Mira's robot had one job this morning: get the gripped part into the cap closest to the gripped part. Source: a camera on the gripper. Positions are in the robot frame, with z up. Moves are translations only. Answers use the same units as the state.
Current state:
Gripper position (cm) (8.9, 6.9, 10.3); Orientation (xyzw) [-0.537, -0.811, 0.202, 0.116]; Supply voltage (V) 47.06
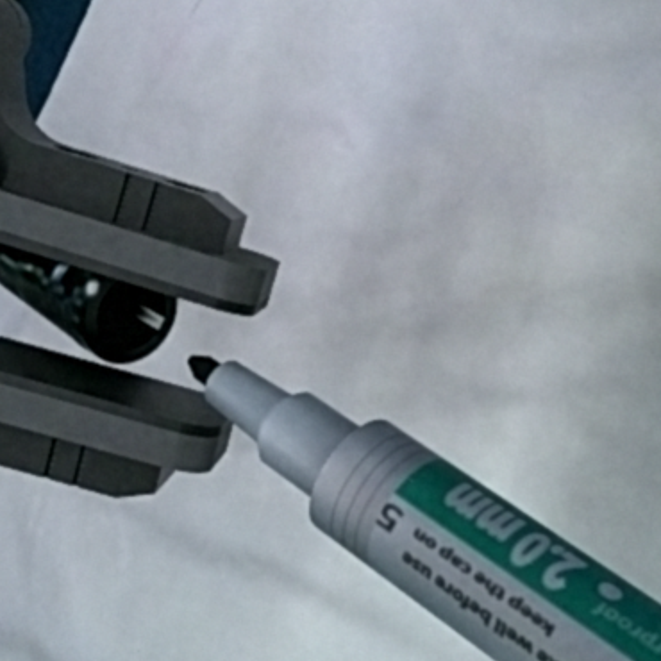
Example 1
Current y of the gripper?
6.9 cm
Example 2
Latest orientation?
[-0.537, -0.811, 0.202, 0.116]
